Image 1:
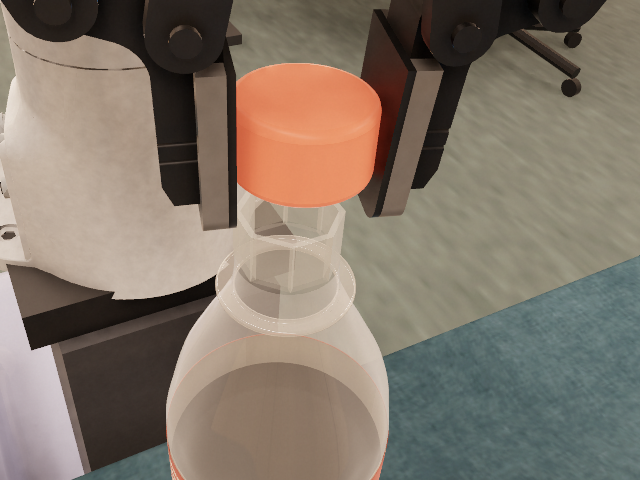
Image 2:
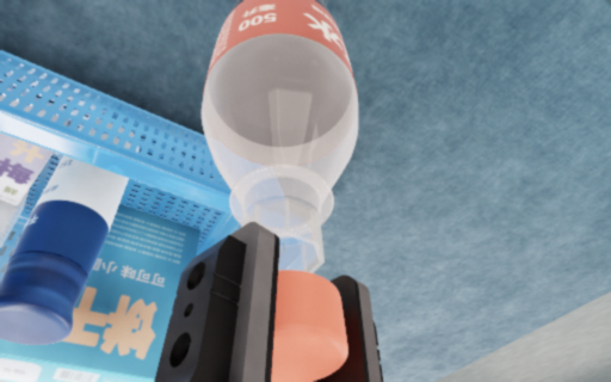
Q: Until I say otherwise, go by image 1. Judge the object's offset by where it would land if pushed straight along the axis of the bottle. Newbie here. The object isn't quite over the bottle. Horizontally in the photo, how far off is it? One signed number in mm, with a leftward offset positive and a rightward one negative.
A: -1.6 mm
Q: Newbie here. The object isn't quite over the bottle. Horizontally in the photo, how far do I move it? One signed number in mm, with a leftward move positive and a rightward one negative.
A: +1.6 mm
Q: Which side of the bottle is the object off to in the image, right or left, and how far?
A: Right, 1.6 mm
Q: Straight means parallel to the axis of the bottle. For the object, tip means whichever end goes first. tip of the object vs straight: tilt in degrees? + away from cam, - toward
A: -1.6°
